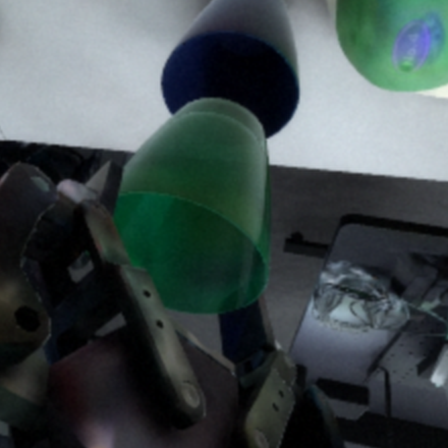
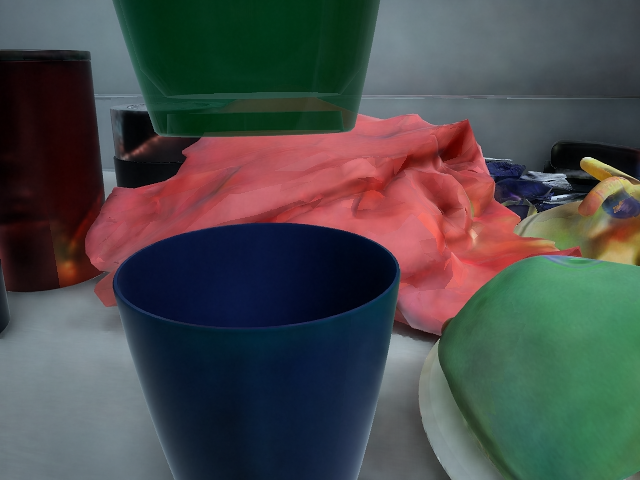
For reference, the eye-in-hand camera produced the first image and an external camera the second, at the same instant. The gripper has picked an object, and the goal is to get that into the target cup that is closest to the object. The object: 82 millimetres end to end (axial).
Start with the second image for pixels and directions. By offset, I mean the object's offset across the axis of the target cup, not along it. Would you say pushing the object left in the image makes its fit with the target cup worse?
No

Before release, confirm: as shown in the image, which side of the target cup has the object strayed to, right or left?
Right

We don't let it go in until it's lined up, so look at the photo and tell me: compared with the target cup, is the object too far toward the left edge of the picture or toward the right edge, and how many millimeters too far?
Toward the right edge, 0.7 mm

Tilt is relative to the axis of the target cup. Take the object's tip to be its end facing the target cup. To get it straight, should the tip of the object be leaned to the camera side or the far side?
Lean it 4.9° to the far side.

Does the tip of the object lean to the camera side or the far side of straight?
It leans to the camera side, by 4.9°.

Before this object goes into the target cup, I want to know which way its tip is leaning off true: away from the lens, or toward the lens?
Toward the lens
